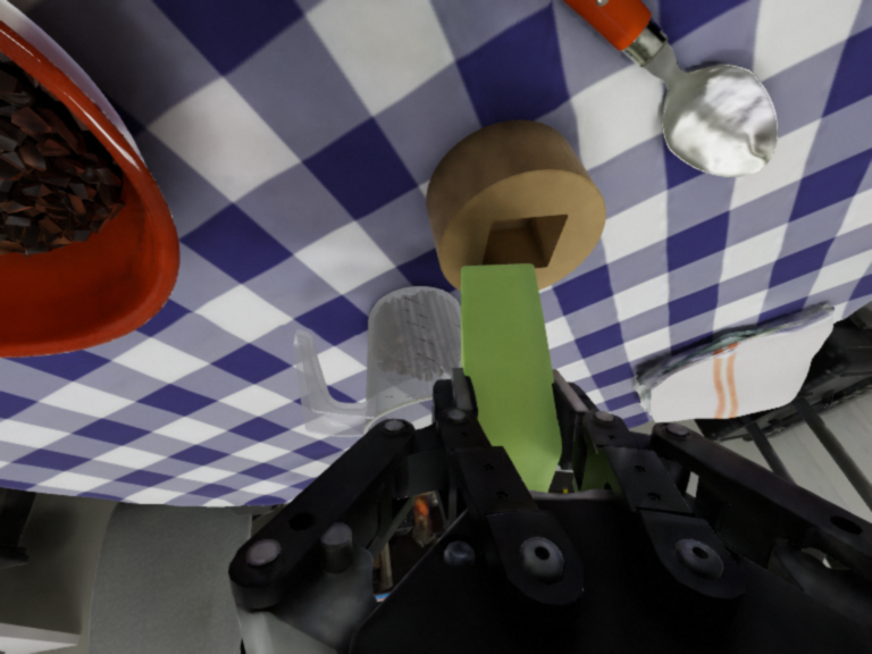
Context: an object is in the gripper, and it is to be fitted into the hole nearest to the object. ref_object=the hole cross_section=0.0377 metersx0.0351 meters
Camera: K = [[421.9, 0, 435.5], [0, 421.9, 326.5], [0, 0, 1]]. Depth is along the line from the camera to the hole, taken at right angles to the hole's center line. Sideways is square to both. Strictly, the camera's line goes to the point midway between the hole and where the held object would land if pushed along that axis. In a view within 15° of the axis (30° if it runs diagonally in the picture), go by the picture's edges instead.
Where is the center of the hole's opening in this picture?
(522, 245)

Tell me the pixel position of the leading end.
(495, 283)

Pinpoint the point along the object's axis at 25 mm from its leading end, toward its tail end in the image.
(499, 328)

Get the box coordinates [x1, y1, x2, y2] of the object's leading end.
[461, 261, 532, 303]

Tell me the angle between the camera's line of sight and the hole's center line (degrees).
48

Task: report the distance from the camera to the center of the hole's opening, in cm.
21.6 cm

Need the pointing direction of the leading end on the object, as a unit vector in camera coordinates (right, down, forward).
[0.00, -0.83, 0.56]

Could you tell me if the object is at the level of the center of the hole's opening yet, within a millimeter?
no

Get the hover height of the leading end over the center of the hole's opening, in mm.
19

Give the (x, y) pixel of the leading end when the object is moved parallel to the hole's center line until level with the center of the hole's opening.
(485, 255)

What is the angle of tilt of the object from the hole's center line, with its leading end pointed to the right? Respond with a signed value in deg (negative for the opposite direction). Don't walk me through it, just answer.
10

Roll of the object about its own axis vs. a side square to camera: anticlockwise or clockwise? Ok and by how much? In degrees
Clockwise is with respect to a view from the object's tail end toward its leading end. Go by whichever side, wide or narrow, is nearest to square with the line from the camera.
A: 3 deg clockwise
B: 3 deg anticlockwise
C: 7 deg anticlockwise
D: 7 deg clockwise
D

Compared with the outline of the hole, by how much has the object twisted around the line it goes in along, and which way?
Anticlockwise, 6°.

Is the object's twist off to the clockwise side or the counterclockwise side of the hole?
counterclockwise

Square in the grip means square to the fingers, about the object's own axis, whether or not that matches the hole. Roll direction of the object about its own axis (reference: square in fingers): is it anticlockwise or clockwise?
anticlockwise

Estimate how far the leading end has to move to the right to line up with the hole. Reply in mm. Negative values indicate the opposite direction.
18

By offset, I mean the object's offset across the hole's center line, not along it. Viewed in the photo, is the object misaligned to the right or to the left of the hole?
Left
